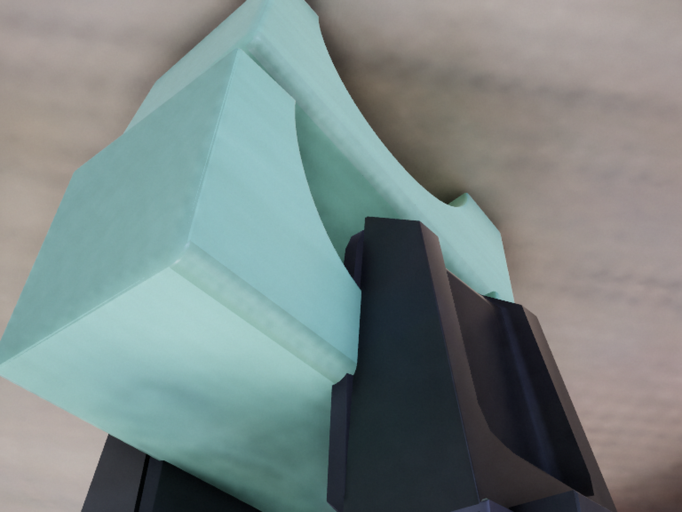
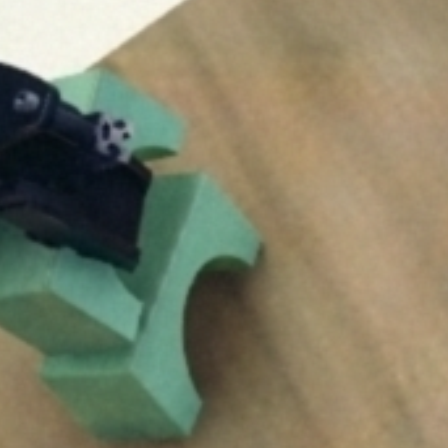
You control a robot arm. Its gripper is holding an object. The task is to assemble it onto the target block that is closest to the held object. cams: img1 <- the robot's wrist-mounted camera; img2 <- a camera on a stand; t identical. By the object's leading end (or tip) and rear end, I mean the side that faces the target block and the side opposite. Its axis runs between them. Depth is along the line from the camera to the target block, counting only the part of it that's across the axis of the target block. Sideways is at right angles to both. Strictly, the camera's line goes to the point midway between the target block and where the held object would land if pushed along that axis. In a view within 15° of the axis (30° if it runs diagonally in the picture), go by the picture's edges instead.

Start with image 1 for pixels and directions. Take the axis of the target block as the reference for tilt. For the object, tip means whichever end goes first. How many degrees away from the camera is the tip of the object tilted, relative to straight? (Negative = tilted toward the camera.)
-14°
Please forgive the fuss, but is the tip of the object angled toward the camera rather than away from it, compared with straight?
Yes
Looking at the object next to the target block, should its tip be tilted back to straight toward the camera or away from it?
Its tip should be tilted back away from the camera.
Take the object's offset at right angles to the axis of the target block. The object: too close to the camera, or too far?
Too close
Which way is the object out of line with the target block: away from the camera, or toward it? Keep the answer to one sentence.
It is out of line toward the camera.
